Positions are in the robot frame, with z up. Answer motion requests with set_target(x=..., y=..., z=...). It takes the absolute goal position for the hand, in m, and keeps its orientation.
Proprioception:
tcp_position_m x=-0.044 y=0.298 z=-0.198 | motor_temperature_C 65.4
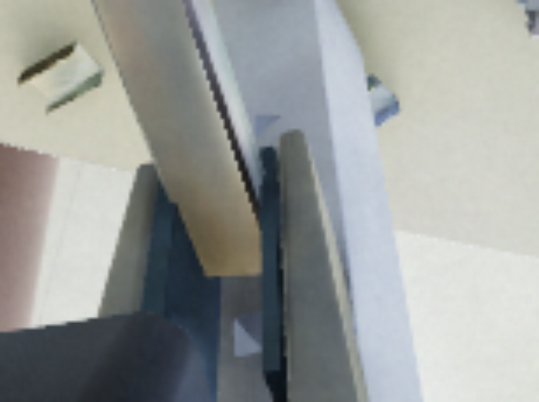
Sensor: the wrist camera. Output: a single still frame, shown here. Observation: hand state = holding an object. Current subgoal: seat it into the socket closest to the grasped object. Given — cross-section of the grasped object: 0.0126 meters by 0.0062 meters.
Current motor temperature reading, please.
65.4 C
